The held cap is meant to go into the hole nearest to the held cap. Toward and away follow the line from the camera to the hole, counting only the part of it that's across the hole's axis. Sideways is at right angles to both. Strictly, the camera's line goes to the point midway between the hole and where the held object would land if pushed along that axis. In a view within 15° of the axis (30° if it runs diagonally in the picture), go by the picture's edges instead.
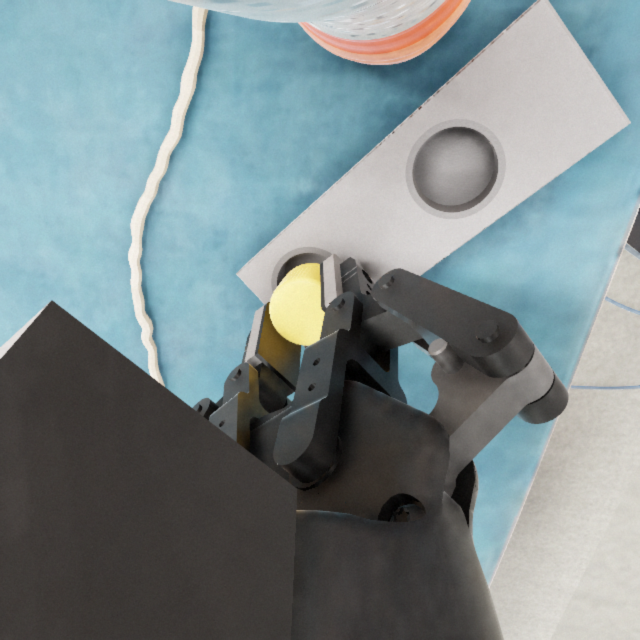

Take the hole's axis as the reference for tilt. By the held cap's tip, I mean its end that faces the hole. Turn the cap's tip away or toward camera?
toward

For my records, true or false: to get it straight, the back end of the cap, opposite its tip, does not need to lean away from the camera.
False

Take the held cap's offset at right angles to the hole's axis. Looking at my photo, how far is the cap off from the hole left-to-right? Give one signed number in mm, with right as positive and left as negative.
+3.0 mm

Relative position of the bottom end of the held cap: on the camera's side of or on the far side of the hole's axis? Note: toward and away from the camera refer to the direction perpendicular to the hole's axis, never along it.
Far side

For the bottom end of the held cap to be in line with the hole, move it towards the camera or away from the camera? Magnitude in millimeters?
Towards, 2.0 mm
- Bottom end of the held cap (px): (313, 296)
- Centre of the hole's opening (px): (311, 286)
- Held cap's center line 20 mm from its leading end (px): (304, 313)
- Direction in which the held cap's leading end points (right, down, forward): [0.17, -0.36, 0.92]
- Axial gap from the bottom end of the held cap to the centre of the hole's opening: 3.0 mm
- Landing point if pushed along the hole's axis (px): (315, 294)
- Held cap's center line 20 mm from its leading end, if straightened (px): (302, 316)
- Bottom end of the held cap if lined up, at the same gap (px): (309, 289)
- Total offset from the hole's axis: 3.6 mm
